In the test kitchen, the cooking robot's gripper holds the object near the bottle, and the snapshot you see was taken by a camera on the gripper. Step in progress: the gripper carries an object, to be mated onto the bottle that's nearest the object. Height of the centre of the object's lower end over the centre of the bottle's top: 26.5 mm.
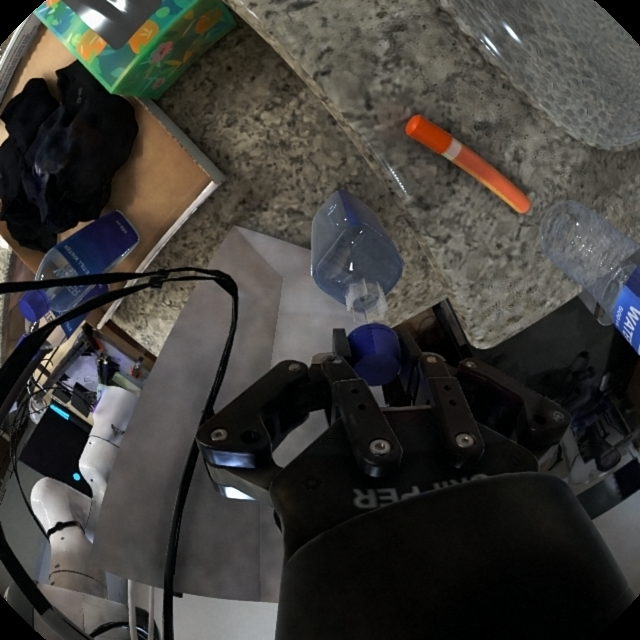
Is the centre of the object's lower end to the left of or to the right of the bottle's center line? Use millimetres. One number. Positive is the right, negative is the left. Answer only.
-2.4
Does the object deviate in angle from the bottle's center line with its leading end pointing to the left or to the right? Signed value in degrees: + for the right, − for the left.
0
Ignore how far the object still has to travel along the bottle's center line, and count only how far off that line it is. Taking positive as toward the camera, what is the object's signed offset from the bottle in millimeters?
-4.6 mm
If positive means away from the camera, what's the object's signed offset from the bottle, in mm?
+4.6 mm
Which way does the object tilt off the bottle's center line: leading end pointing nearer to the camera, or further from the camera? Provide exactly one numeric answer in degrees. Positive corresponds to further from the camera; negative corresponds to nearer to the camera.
3
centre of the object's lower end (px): (371, 344)
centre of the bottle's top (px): (368, 309)
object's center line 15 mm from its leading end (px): (374, 362)
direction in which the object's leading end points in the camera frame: [0.01, -0.60, 0.80]
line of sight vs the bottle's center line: 38°
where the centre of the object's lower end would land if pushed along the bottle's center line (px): (365, 315)
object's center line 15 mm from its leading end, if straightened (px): (375, 363)
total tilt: 3°
